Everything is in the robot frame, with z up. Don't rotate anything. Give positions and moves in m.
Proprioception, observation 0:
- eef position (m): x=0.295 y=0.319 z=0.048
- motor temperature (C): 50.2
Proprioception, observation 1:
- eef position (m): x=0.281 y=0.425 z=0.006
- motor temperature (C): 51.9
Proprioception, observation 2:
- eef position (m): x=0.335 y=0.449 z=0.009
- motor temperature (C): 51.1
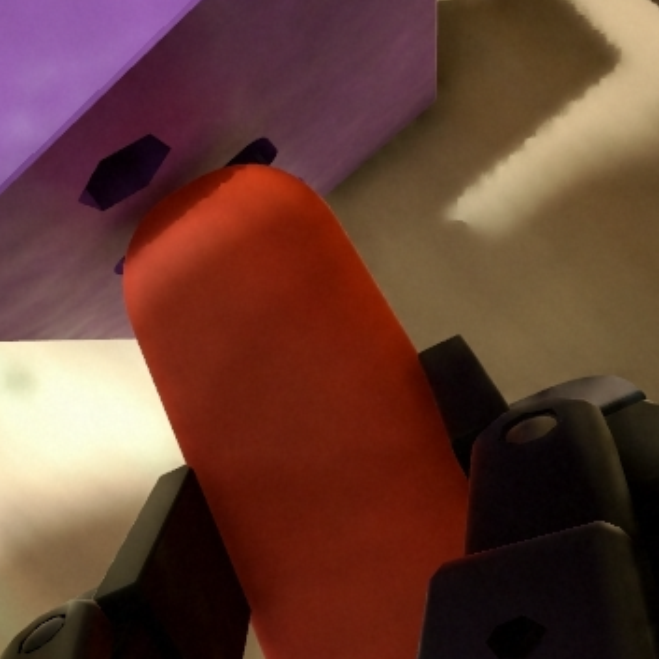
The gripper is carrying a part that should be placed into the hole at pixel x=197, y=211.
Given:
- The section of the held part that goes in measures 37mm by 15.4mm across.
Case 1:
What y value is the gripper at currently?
0.449 m
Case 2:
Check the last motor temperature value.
51.1 C
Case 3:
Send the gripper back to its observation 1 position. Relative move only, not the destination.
x=-0.054 y=-0.024 z=-0.003
